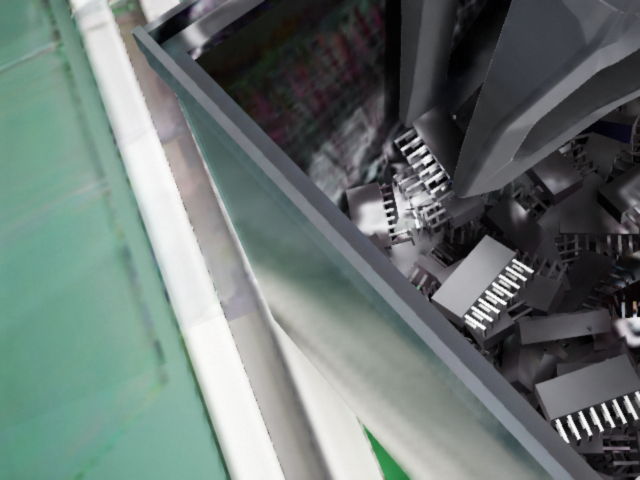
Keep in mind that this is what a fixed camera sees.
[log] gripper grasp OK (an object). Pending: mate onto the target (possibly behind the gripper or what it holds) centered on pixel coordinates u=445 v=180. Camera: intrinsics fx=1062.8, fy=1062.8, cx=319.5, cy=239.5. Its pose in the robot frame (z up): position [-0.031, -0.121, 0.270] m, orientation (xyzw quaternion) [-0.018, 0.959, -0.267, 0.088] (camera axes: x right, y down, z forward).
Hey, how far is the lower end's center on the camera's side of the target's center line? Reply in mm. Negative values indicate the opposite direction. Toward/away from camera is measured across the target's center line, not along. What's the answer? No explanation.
0.0
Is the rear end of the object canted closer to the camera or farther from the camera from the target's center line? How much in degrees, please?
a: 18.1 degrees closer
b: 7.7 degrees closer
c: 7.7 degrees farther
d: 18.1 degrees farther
a
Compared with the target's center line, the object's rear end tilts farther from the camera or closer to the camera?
Closer
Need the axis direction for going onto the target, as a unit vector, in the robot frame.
[0.00, 0.00, -1.00]
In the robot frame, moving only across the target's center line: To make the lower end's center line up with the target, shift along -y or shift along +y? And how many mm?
0.0 mm
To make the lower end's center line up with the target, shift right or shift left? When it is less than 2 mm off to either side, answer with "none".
none
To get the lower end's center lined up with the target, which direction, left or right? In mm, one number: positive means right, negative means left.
0.2
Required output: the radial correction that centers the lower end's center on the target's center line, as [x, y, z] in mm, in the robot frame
[-0.2, 0.0, 0.0]
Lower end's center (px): (442, 159)
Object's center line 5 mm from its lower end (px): (440, 153)
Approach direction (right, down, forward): [0.16, 0.52, 0.84]
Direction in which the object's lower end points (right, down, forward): [0.21, 0.22, 0.95]
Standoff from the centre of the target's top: 8.8 mm
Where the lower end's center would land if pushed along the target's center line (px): (444, 180)
